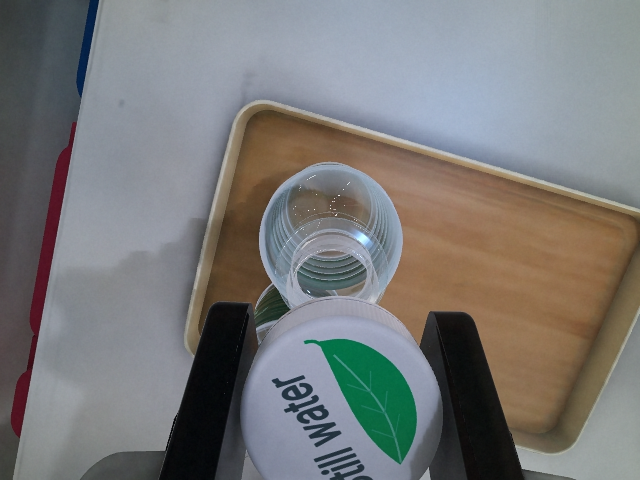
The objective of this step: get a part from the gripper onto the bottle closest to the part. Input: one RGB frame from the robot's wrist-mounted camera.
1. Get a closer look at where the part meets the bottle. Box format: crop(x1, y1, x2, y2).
crop(160, 100, 540, 480)
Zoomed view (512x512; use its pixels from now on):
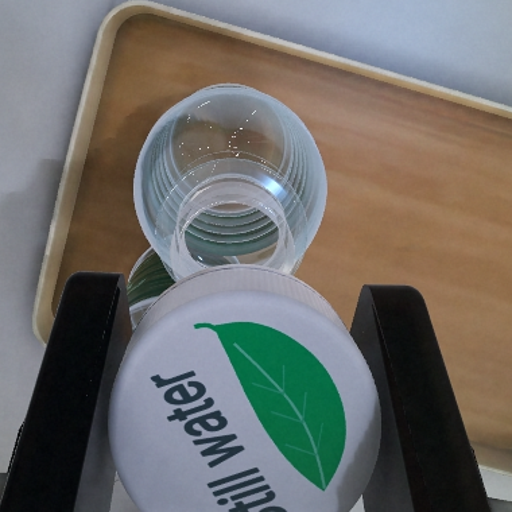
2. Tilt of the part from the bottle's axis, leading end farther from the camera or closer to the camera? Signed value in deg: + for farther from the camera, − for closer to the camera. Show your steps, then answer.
Leading end at (240, 379)
10 mm back along its center line: (242, 409)
If it were straight, that would be at (242, 422)
The difference has a component of 12.0 px closer to the camera
At about 7.3 px/mm, that's 12.0 / 7.3 = 1.6 mm
Its back end leans asin(1.6 / 10) = 9° that way, so its leading end points farther from the camera
So: 9
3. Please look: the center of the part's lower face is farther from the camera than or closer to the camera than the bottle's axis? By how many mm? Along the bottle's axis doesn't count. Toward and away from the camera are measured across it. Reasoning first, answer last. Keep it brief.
Leading end at (240, 379), bottle at (232, 256)
Gap along the axis ≈ 36.8 mm
Pushed straight on, it lands at (235, 283)
Its miss has a component of 27.9 px farther from the camera
Scale that way ≈ 4.69 px/mm
Offset = 27.9 / 4.69 = 5.9 mm
So: 5.9 mm farther
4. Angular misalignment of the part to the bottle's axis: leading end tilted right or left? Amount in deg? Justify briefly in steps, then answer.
Leading end at (240, 379)
10 mm back along its center line: (242, 409)
If it were straight, that would be at (242, 422)
The difference has a component of 1.0 px right
At about 8.12 px/mm, that's 1.0 / 8.12 = 0.1 mm
Its back end leans asin(0.1 / 10) = 1° that way, so its leading end points left
So: 1° left
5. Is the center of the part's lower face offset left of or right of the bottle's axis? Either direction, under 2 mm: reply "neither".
neither
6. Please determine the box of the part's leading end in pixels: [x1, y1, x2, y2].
[124, 263, 357, 493]
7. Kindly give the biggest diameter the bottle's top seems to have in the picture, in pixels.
127
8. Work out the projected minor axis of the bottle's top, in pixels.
120
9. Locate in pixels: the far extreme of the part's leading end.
(245, 493)
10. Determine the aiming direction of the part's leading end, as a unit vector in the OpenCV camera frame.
[0.01, -0.04, 1.00]
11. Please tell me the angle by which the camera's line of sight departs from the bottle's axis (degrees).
18
